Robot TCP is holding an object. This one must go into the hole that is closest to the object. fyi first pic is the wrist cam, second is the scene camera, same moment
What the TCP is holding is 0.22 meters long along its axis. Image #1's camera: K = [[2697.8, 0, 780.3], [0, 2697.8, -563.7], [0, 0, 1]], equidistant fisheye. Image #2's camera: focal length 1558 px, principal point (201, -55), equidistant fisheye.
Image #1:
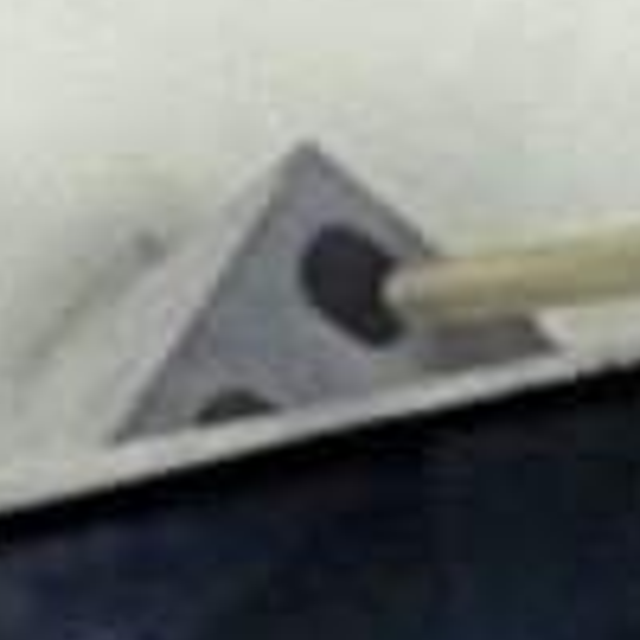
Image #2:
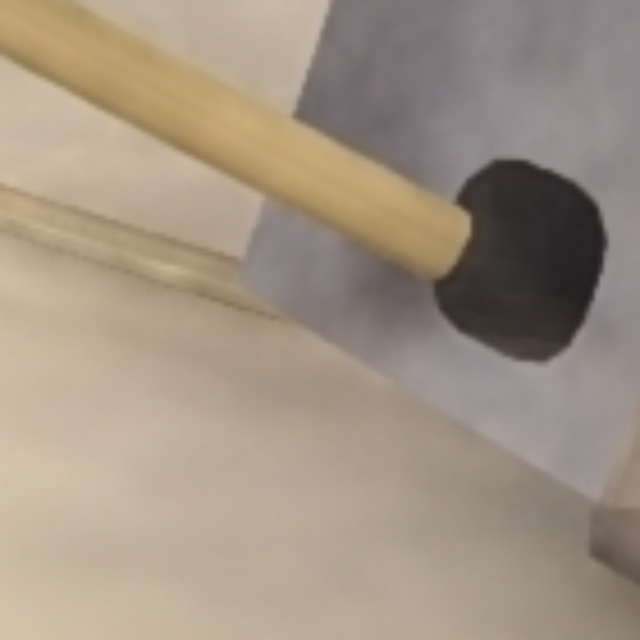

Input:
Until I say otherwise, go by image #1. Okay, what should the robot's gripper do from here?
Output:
Tilt the object's back end 18° toward the top of the picture and 7° away from the viewer, pivoting on its leading end. Shift the object 3 mm toward the top of the picture. Then guide it straight in.
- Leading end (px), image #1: (408, 296)
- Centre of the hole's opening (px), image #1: (359, 284)
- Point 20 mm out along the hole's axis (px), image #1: (488, 182)
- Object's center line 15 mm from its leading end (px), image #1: (525, 280)
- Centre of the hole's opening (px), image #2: (515, 261)
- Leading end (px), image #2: (438, 240)
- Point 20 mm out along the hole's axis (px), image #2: (233, 210)
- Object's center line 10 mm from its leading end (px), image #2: (293, 164)
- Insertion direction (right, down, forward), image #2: [0.76, 0.25, 0.60]
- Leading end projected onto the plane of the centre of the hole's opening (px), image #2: (467, 246)
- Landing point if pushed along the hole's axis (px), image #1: (393, 307)
